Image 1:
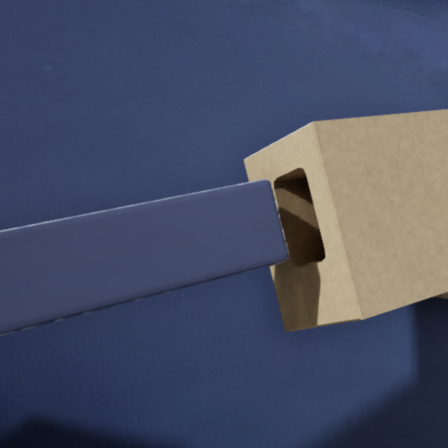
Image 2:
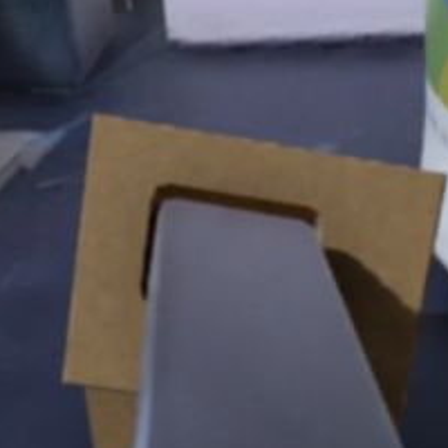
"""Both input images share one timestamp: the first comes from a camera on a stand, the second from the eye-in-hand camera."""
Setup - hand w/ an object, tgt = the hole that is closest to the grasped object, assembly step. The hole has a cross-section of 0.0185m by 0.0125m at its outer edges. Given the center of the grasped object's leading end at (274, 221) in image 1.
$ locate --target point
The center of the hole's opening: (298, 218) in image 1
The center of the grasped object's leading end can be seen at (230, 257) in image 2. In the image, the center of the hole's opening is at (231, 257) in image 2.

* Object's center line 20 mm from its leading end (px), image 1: (165, 246)
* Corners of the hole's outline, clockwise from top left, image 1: (272, 180), (303, 165), (327, 259), (293, 269)
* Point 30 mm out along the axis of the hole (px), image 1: (146, 248)
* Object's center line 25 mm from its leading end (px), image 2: (239, 322)
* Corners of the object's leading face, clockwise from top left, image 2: (160, 193), (316, 221), (297, 318), (146, 293)
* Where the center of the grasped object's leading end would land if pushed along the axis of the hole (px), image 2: (227, 258)
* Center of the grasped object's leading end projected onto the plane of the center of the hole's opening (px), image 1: (297, 217)
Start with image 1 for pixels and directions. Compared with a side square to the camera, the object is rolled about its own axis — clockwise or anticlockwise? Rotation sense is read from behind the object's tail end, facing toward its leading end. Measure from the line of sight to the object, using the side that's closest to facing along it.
Anticlockwise
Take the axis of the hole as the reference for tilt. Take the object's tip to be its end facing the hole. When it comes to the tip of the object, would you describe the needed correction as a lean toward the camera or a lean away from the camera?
Away
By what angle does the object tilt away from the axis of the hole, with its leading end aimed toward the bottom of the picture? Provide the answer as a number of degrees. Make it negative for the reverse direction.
-2
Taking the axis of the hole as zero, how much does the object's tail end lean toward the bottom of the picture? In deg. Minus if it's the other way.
2
